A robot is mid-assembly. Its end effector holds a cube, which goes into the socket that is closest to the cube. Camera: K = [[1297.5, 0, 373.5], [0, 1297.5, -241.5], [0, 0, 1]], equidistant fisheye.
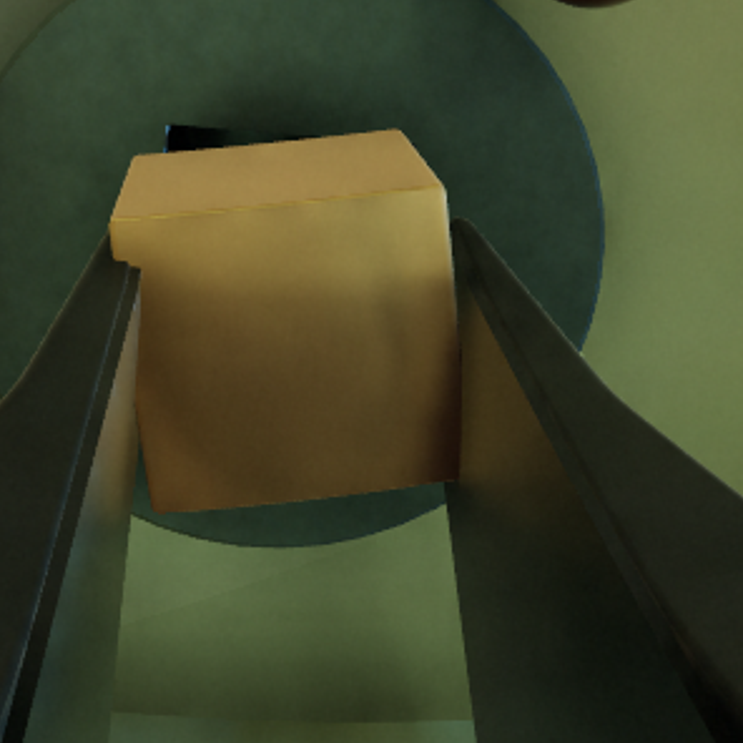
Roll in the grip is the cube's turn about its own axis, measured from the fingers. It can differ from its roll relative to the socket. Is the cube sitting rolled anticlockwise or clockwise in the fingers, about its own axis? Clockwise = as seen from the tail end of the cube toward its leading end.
Anticlockwise
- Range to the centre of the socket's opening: 16.0 cm
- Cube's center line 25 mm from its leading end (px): [293, 343]
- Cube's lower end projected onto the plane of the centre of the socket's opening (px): [275, 242]
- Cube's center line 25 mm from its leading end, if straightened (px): [296, 334]
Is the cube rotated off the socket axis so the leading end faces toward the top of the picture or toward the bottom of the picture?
Up
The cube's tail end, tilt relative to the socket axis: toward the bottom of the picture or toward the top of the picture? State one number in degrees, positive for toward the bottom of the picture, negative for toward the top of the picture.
2.0
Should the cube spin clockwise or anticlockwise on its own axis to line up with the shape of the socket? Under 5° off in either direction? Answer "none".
Clockwise
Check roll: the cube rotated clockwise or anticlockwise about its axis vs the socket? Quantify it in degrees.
Anticlockwise, 11.0°
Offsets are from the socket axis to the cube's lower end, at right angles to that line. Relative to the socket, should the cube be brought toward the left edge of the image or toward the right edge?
It should be brought toward the right edge.
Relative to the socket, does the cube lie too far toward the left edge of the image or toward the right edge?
It lies too far toward the left edge.
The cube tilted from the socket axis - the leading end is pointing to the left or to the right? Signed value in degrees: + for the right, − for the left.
0.8
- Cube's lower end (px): [281, 269]
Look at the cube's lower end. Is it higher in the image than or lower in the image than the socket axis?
Higher
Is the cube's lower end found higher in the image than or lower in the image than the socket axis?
Higher
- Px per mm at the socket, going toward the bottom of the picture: 7.9
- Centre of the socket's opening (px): [282, 254]
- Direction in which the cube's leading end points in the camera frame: [-0.11, 0.11, 0.99]
